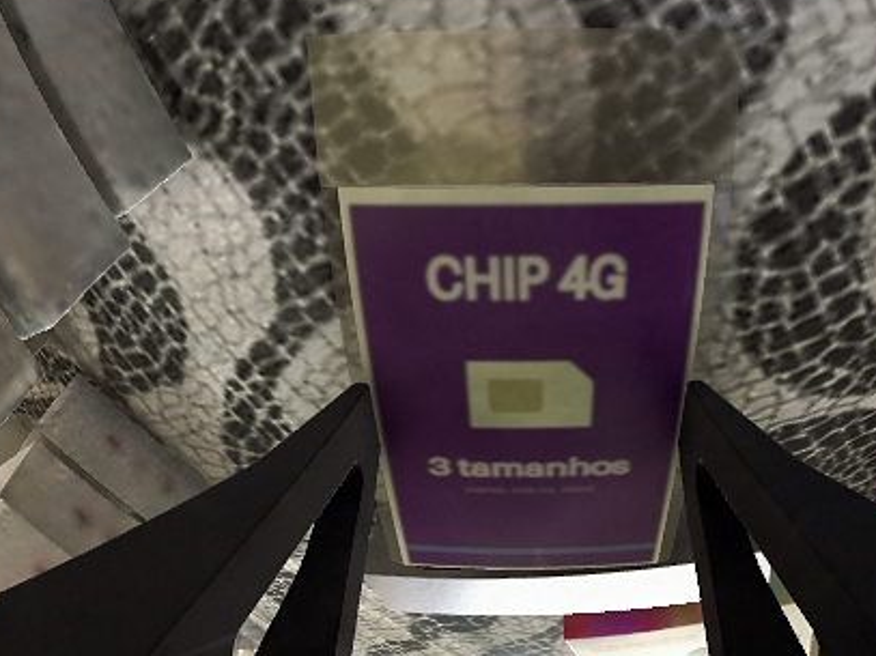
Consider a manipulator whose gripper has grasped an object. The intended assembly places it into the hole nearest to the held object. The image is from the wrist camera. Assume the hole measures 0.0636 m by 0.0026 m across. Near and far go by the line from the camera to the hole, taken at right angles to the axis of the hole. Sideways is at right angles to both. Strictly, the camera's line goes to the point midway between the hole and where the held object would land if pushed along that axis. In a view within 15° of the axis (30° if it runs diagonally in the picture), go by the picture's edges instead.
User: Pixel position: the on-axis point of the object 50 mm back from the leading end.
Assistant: [528, 405]
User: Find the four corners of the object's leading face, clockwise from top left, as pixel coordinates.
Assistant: [399, 558], [661, 556], [662, 562], [398, 564]
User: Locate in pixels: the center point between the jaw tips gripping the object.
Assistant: [528, 411]
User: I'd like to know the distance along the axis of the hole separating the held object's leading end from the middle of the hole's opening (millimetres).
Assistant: 15.3 mm
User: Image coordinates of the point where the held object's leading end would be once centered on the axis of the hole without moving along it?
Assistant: [518, 535]
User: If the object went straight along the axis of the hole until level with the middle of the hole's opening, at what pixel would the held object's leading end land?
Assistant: [544, 593]
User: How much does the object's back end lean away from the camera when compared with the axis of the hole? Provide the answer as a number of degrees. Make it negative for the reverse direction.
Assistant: +2
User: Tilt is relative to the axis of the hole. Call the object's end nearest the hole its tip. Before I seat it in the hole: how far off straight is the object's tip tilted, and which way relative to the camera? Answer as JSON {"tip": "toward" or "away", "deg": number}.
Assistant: {"tip": "toward", "deg": 2}
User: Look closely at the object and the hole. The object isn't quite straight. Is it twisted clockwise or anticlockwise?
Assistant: anticlockwise
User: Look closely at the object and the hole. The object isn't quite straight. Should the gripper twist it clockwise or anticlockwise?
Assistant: clockwise
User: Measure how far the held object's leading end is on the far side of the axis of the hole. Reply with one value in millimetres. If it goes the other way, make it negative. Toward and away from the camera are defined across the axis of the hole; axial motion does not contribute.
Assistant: -9.4
